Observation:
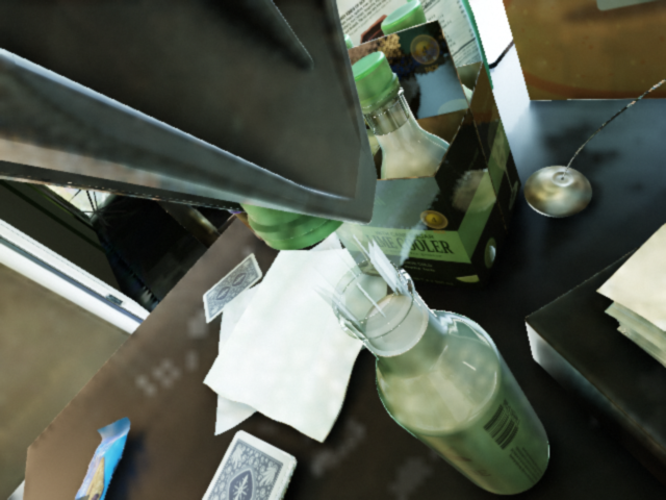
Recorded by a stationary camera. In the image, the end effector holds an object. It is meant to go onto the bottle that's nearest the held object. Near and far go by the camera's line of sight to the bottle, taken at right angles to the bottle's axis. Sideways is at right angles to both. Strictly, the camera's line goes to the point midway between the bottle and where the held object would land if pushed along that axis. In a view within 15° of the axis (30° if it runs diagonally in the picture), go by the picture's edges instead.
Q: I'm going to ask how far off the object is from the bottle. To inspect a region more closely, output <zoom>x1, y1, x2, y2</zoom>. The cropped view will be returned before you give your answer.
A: <zoom>240, 160, 420, 340</zoom>
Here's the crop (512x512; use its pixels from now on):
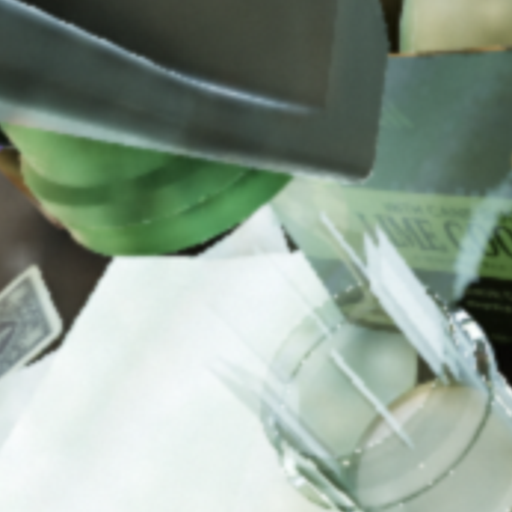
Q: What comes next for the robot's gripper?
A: Tilt the object's back end 8° left and 4° away from the camera, pivoting on its leading end. Shift the object 1.9 mm left and 1.3 mm toward the camera. Then slide it straight on.
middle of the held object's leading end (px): (193, 150)
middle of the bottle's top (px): (289, 294)
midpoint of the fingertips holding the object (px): (231, 100)
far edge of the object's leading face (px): (147, 96)
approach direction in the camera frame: [0.54, 0.62, 0.58]
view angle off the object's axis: 58°
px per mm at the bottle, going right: 10.4
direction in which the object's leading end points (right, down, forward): [0.40, 0.67, 0.63]
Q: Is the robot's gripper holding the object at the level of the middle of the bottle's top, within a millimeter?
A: no
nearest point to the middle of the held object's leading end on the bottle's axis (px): (181, 170)
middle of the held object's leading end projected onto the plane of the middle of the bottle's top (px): (298, 275)
